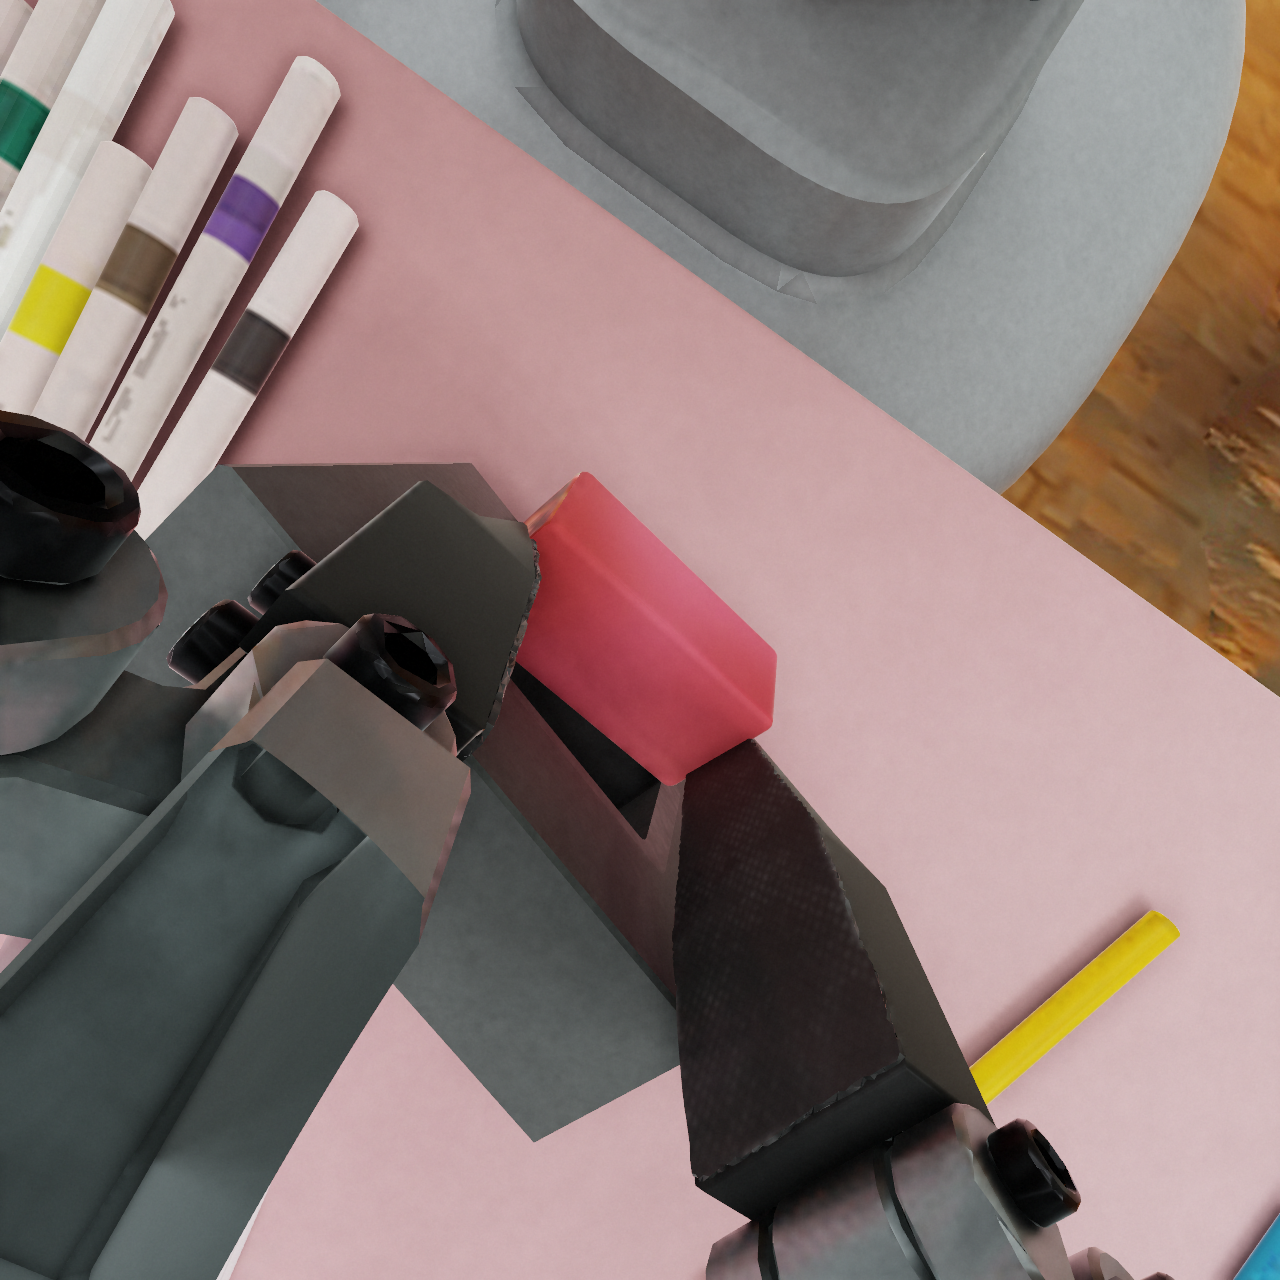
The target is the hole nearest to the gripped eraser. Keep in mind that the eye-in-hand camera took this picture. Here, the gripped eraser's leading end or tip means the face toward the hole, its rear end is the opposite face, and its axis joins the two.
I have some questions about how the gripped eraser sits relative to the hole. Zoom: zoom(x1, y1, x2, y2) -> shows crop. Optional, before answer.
zoom(280, 350, 820, 890)
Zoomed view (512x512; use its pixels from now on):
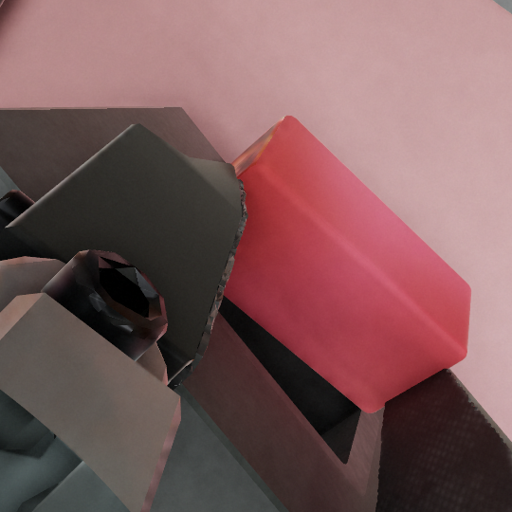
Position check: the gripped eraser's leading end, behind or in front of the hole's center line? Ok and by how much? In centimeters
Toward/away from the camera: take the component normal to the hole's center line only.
0.0 cm
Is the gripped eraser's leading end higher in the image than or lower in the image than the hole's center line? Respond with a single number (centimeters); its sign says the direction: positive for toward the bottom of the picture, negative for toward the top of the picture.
0.0
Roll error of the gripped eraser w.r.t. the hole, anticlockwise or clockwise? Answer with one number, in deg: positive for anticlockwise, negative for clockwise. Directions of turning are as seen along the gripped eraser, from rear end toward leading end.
15
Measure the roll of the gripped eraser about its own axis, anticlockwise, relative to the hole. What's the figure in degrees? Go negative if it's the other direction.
15
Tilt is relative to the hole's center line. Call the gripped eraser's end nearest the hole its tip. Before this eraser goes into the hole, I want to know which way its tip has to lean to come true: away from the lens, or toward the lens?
Toward the lens
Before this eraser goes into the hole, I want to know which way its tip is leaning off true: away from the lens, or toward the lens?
Away from the lens
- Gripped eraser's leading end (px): (284, 303)
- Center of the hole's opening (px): (265, 321)
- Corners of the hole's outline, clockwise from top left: (141, 217), (195, 196), (363, 404), (345, 467)
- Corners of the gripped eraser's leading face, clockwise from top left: (201, 189), (383, 349), (368, 418), (159, 247)
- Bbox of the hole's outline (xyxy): [141, 196, 363, 467]
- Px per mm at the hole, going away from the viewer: 2.5
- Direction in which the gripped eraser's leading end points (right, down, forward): [-0.67, 0.50, 0.54]
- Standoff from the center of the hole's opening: 0.4 cm
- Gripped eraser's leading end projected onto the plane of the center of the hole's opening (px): (263, 320)
